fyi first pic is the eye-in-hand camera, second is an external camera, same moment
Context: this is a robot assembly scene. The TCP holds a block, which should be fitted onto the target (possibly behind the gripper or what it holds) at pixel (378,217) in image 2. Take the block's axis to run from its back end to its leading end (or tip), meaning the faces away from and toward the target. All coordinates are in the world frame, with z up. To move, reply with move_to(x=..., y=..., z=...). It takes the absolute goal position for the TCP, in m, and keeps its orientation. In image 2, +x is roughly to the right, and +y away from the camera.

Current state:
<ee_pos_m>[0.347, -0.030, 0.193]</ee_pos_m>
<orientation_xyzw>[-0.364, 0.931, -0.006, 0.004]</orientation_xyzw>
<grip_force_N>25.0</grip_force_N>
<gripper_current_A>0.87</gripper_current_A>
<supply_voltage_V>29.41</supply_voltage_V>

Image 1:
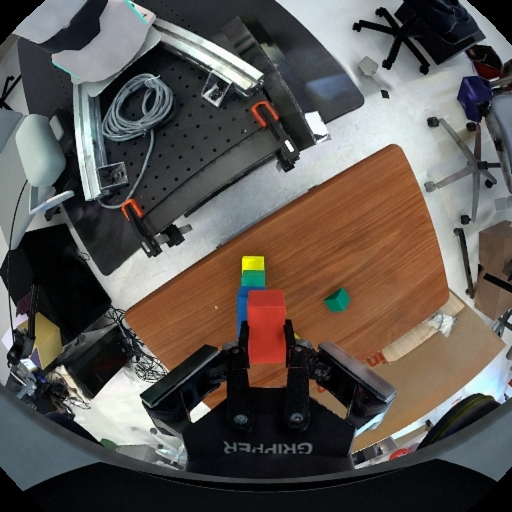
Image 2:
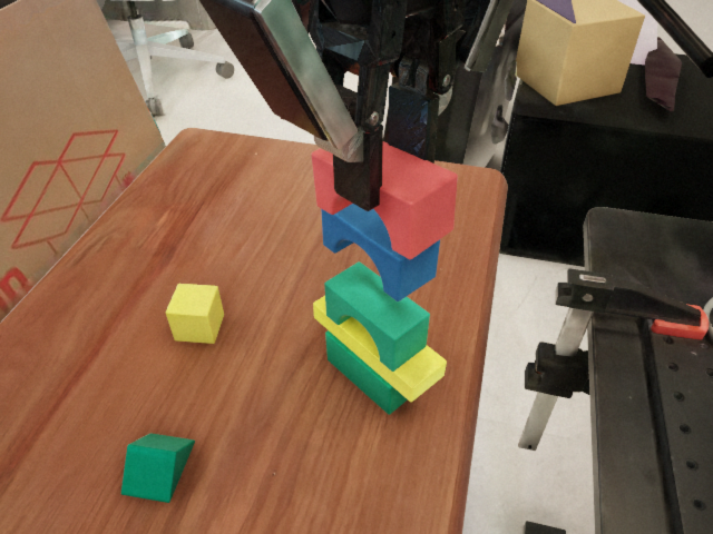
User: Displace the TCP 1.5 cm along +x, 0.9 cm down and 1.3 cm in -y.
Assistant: move_to(x=0.362, y=-0.043, z=0.184)
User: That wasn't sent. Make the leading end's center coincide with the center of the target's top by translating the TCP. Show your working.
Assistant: Now at [0.347, -0.030, 0.193]
Move by [0.000, 0.023, -0.018]
x: 0.347 + 0.000 = 0.347
y: -0.030 + 0.023 = -0.007
z: 0.193 - 0.018 = 0.175
=> move_to(x=0.347, y=-0.007, z=0.175)
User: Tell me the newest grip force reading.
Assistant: 25.0 N
